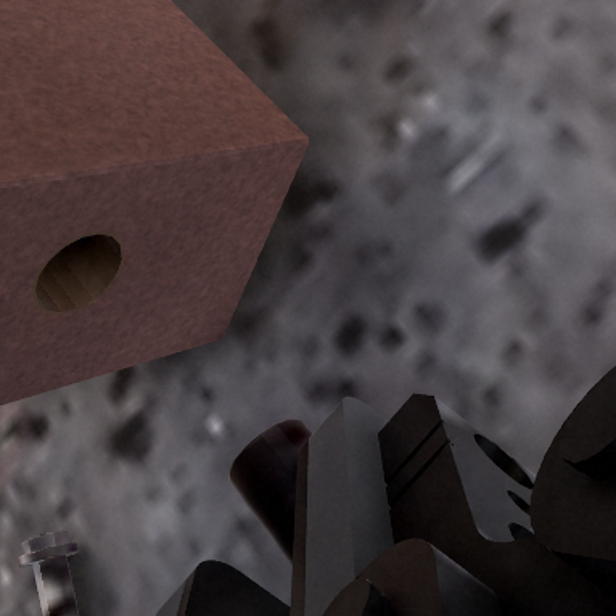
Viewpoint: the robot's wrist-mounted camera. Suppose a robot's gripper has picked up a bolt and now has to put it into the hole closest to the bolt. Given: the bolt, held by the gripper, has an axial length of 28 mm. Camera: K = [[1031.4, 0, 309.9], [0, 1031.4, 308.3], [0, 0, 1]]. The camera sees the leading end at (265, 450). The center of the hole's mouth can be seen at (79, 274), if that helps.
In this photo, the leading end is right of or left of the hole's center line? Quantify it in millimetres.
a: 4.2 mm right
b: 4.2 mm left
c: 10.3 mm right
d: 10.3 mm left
a
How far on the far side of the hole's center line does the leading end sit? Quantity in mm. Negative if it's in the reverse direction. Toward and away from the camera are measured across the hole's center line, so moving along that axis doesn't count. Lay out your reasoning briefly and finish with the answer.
Leading end at (265, 450), hole at (79, 274)
Gap along the axis ≈ 29.3 mm
Pushed straight in, it lands at (122, 270)
Its miss has a component of 22.6 px away from the camera
Scale that way ≈ 4.86 px/mm
Offset = 22.6 / 4.86 = 4.7 mm
=> 4.7
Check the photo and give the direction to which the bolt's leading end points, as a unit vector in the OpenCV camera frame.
[-0.59, -0.69, 0.42]
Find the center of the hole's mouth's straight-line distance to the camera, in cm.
12.2 cm
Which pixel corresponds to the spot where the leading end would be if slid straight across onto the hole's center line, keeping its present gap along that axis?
(224, 462)
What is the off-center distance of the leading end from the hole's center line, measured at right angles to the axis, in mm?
6.2
